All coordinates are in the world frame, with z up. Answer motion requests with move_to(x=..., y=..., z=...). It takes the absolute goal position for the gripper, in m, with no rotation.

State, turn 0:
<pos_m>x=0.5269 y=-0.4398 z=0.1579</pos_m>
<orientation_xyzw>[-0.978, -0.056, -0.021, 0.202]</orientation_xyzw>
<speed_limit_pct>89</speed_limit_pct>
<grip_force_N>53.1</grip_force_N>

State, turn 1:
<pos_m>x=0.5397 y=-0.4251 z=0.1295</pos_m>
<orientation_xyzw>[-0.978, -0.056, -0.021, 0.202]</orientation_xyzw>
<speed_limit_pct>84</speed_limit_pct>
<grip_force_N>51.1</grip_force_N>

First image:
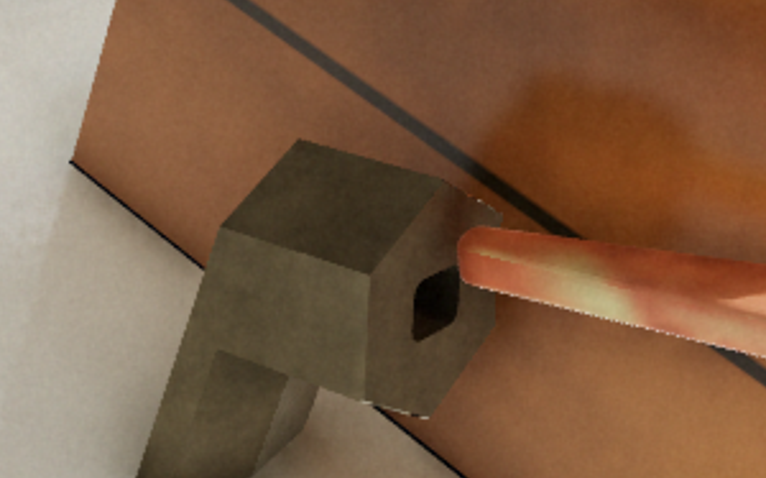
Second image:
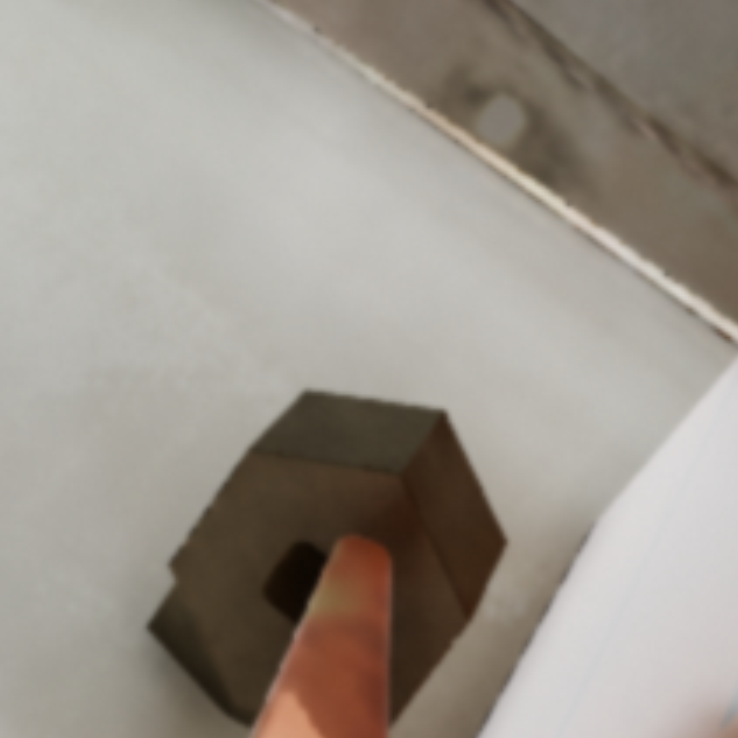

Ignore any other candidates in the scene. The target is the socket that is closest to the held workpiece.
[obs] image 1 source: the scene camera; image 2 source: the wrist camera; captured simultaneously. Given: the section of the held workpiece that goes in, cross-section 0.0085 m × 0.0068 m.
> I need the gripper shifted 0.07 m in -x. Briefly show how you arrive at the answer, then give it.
Now at x=0.5397 y=-0.4251 z=0.1295
Move by x=-0.0700 y=0.0000 z=0.0000
x: 0.5397 - 0.0700 = 0.4697
y: -0.4251 + 0.0000 = -0.4251
z: 0.1295 + 0.0000 = 0.1295
Answer: move_to(x=0.4697, y=-0.4251, z=0.1295)
